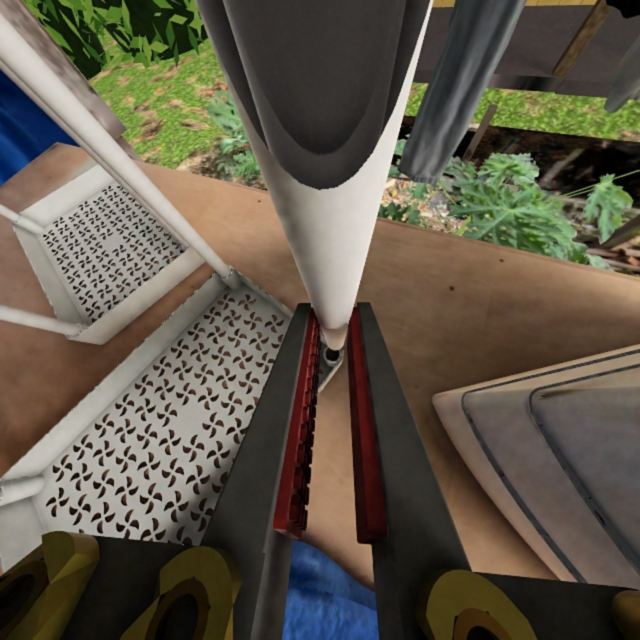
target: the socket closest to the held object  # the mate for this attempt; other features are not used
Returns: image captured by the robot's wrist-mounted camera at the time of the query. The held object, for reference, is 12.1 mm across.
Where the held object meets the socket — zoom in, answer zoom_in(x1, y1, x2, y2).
zoom_in(280, 290, 380, 390)
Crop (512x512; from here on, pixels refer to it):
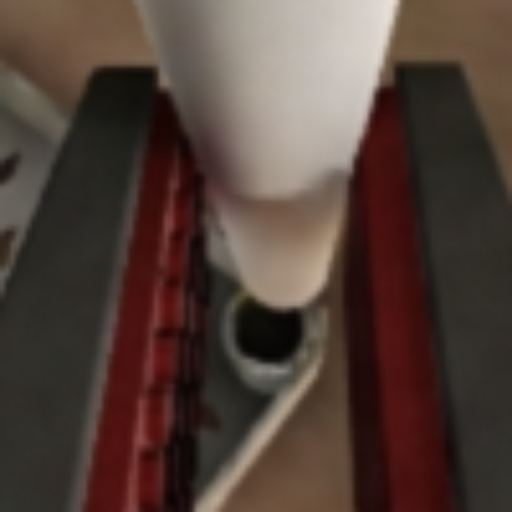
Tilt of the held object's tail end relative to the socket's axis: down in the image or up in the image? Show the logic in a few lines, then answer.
Bottom at (283, 265)
50 mm back along its center line: (279, 193)
If it were straight, that would be at (266, 134)
The difference has a component of 57.7 px down in the image
At about 10.01 px/mm, that's 57.7 / 10.01 = 5.8 mm
Its tail end leans asin(5.8 / 50) = 7° that way, so its bottom points up in the image
Answer: Down
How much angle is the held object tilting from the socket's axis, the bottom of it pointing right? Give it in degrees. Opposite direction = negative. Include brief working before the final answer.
Bottom at (283, 265)
50 mm back along its center line: (279, 193)
If it were straight, that would be at (266, 134)
The difference has a component of 11.4 px right
At about 10.68 px/mm, that's 11.4 / 10.68 = 1.1 mm
Its tail end leans asin(1.1 / 50) = 1° that way, so its bottom points left
Answer: -1
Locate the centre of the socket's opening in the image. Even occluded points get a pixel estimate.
(267, 327)
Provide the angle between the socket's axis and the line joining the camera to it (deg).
11 deg
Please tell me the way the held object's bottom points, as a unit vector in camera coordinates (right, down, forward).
[0.08, 0.24, 0.97]
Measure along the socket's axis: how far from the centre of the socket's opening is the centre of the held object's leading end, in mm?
Can't tell exactly when looking along the axis: about 31 to 50 mm. A side view would help.
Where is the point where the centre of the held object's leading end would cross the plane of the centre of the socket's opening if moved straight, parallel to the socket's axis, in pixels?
(290, 315)
